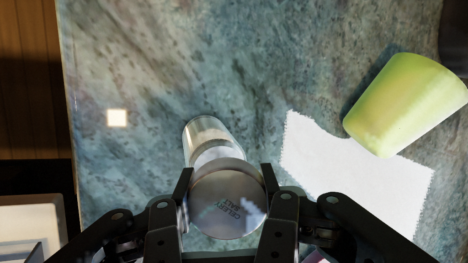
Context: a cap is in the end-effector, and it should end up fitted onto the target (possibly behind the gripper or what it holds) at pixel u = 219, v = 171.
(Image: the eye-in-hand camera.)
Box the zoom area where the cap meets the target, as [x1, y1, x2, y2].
[160, 110, 310, 260]
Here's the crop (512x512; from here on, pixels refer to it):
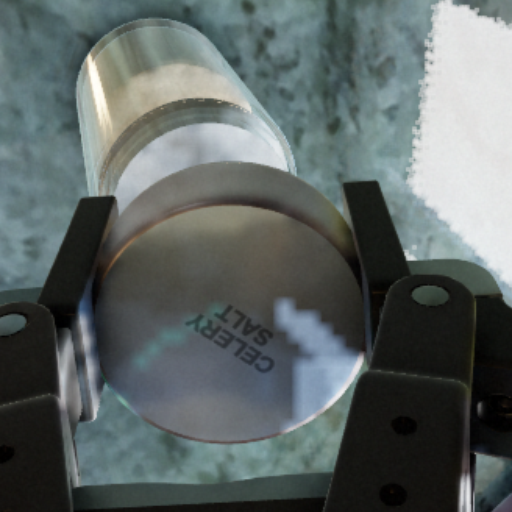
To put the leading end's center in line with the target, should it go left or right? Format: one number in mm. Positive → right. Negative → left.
0.7
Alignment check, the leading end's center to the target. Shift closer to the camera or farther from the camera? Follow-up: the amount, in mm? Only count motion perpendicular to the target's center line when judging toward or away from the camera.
1.6 mm closer
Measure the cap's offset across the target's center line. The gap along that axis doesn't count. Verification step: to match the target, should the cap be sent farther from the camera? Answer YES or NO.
NO
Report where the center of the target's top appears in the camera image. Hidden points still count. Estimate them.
[204, 210]
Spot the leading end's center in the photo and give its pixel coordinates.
[229, 280]
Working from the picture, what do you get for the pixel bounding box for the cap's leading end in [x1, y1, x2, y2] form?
[98, 159, 361, 391]
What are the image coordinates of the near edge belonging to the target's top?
[168, 124]
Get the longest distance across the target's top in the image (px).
201
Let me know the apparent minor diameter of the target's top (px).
177
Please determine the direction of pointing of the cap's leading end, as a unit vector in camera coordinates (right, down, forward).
[-0.01, -0.28, 0.96]
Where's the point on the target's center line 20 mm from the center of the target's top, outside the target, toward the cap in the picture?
[225, 258]
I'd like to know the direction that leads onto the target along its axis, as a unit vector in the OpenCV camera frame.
[-0.24, -0.28, 0.93]
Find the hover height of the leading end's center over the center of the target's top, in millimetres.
24.7
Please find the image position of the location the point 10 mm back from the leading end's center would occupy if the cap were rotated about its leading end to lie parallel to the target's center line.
[242, 312]
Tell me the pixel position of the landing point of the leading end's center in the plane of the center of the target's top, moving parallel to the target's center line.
[204, 218]
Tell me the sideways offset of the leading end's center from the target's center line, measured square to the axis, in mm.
1.7
